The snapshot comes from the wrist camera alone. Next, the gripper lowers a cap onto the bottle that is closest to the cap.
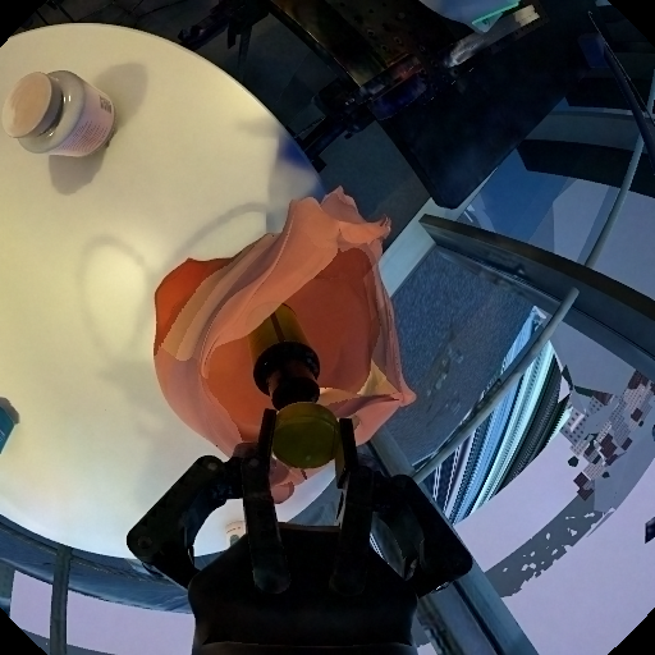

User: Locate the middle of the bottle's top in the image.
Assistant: (296, 396)
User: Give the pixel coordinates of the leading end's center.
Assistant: (305, 428)
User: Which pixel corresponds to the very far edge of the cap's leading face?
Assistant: (312, 450)
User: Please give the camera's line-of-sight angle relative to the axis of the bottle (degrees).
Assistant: 43
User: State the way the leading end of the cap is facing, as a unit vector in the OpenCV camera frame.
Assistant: [-0.06, -0.36, 0.93]
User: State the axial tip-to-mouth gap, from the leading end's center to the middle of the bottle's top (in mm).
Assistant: 24.8
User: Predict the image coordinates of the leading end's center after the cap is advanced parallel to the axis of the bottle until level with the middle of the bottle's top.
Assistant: (296, 401)
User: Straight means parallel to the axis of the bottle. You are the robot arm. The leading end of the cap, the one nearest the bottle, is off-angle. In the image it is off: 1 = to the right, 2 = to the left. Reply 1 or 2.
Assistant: 1
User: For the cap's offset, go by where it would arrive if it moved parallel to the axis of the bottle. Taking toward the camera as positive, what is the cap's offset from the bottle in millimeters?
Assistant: -4.3 mm
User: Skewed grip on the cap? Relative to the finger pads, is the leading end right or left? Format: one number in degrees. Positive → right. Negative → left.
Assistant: -1
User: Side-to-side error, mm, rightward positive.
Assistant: -1.3 mm
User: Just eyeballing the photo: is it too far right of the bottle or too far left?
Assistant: It's too far left.
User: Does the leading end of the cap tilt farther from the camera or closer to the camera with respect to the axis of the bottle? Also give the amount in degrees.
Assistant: 10 degrees farther
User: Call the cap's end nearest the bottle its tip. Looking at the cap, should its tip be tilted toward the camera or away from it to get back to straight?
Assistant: toward
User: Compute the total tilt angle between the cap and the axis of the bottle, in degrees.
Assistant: 16
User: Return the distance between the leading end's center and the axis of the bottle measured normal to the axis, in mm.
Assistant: 4.5
